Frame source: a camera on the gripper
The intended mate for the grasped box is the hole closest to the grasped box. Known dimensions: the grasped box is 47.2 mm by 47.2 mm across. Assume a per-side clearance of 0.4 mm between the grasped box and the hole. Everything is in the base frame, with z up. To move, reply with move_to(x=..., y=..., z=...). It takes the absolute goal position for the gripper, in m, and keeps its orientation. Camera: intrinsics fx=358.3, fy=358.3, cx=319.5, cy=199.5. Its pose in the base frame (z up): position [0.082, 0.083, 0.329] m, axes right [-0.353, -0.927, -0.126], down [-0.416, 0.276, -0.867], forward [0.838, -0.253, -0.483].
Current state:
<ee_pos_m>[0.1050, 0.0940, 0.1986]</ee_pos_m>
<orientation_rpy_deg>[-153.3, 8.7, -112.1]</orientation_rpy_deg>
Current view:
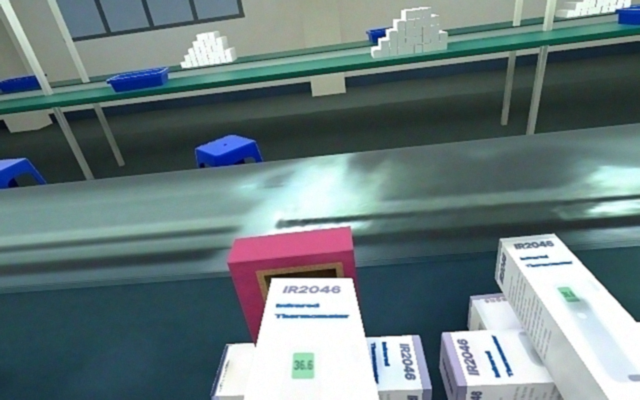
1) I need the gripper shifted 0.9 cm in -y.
move_to(x=0.1050, y=0.0850, z=0.1986)
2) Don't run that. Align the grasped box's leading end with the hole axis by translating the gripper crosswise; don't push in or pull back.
move_to(x=0.1075, y=0.1006, z=0.1858)
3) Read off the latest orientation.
[-153.3, 8.7, -112.1]
